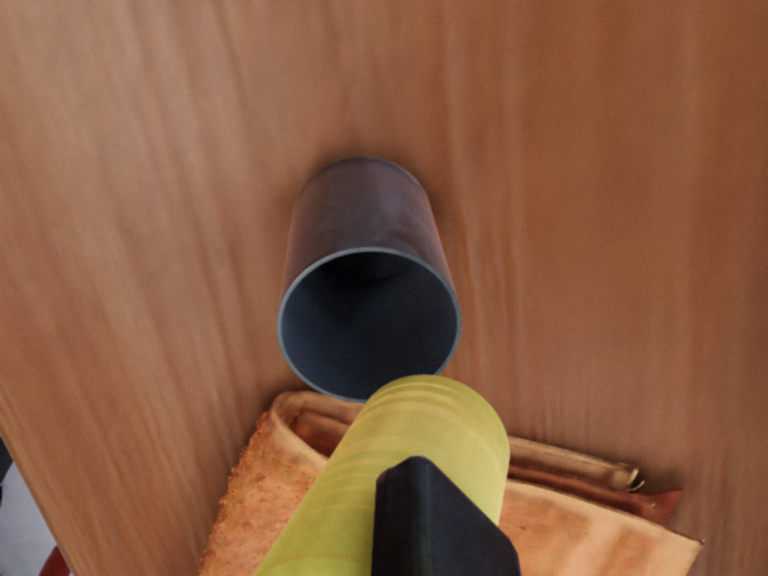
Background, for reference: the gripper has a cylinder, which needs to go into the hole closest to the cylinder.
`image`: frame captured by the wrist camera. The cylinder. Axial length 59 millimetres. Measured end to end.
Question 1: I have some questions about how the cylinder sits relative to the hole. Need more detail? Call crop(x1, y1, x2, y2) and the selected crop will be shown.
crop(240, 170, 630, 560)
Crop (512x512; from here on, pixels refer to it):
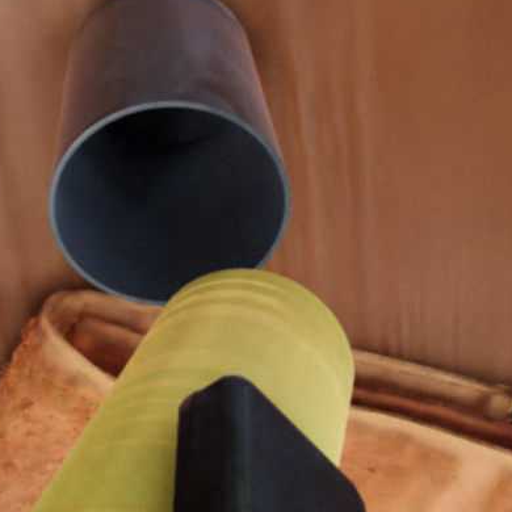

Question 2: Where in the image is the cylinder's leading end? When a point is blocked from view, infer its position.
x=250, y=363

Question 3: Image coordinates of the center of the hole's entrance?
x=170, y=210

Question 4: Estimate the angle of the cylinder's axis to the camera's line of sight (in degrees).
30°

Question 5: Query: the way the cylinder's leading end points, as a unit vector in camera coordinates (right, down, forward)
[0.24, -0.26, 0.93]

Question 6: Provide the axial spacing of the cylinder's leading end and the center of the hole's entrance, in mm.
41.0 mm

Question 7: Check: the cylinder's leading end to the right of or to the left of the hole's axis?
Right

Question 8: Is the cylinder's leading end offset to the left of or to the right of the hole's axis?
Right

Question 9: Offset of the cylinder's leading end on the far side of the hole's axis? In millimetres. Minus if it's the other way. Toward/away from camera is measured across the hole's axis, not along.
1.1

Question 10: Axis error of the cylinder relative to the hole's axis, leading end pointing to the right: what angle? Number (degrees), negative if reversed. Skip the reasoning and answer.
16

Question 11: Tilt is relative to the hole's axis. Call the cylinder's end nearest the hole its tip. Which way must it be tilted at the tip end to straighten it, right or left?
left

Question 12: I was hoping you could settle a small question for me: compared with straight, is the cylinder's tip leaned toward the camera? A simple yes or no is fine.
No

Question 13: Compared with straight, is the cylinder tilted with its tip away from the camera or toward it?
It's tilted with its tip away from the camera.
